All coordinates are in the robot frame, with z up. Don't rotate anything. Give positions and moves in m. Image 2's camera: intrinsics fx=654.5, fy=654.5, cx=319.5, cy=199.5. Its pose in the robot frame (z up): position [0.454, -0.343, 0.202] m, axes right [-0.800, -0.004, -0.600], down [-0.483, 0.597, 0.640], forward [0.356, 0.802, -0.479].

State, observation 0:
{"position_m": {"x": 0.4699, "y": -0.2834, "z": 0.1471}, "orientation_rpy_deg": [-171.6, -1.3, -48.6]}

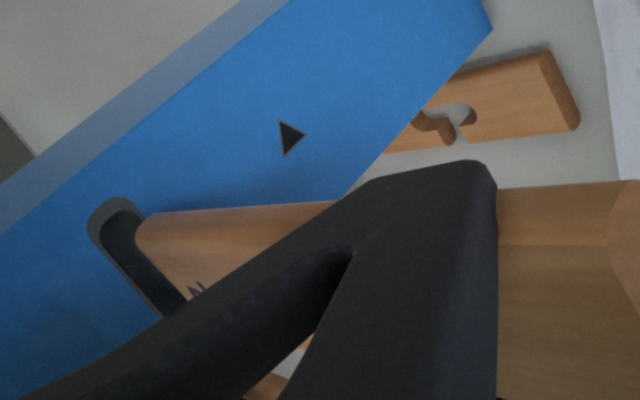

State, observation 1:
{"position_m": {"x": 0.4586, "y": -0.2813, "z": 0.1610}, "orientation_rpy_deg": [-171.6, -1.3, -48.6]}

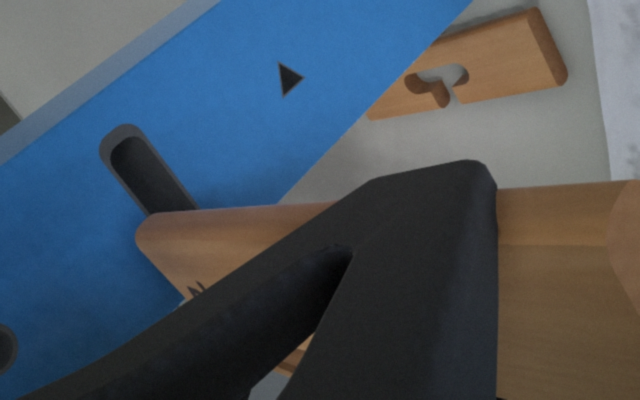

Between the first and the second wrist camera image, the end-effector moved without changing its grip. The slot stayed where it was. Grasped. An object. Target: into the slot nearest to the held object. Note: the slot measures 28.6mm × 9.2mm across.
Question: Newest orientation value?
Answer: [-171.6, -1.3, -48.6]
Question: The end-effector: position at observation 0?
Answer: {"x": 0.4699, "y": -0.2834, "z": 0.1471}
